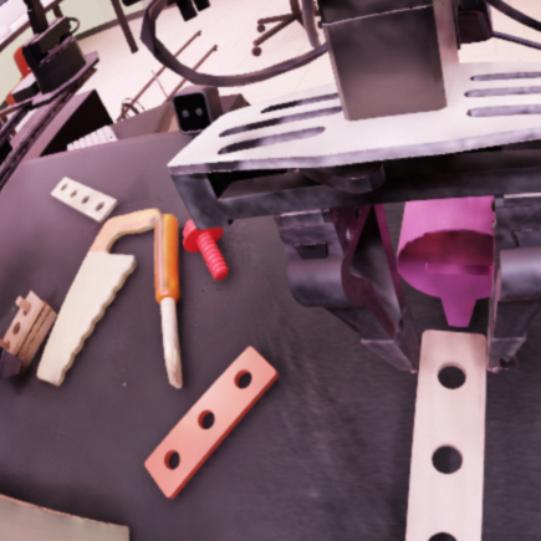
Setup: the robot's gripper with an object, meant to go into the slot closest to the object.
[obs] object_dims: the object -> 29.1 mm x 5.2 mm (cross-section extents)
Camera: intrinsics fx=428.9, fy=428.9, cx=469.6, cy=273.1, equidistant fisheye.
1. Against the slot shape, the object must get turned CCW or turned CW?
CCW
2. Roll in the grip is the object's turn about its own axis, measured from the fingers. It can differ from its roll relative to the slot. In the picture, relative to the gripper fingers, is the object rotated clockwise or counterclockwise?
It's rotated clockwise.
